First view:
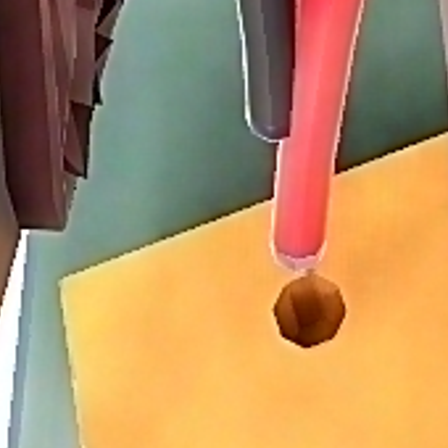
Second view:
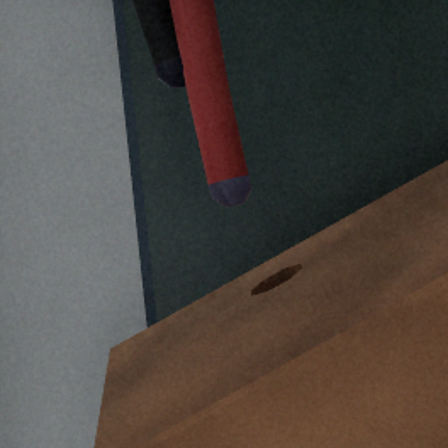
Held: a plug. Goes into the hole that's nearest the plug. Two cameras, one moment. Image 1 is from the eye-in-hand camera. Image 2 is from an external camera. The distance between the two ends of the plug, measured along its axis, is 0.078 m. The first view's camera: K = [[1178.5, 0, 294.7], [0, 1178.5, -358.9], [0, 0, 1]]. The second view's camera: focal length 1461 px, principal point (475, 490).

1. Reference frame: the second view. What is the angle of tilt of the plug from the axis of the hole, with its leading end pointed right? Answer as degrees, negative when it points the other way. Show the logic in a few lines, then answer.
Leading end at (235, 206)
20 mm back along its center line: (190, 39)
If it were straight, that would be at (146, 52)
The difference has a component of 45.0 px right
At about 8.56 px/mm, that's 45.0 / 8.56 = 5.3 mm
Its back end leans asin(5.3 / 20) = 15° that way, so its leading end points left
=> -15

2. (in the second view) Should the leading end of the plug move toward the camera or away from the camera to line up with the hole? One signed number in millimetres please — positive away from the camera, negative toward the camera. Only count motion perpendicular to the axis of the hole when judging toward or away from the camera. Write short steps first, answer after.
The second view: leading end at (235, 206), hole at (276, 279)
The first view: leading end at (297, 262), hole at (309, 310)
Let g be the gap along the axis, d the offset away from the second view's camera, and s the offset to the right in the second view
s ≈ 0.2 mm
In the second view it looks 9.9 mm out along the axis: 0.98 g + 0.21 d = 9.9
In the first view it looks 4.2 mm out along the axis: 0.44 g + 0.9 d + 0.05 s = 4.2
Solving: g = 10.2 mm, d = -0.3 mm
=> 0.3

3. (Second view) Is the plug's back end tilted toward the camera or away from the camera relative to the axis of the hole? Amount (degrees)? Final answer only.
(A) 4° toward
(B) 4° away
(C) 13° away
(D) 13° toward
C
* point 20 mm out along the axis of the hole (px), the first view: (278, 207)
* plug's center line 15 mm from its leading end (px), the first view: (302, 136)
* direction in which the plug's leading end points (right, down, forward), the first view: [-0.03, 0.95, 0.32]
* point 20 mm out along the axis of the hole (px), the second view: (191, 133)
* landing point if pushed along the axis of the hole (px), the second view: (278, 279)
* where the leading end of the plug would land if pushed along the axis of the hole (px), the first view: (312, 312)
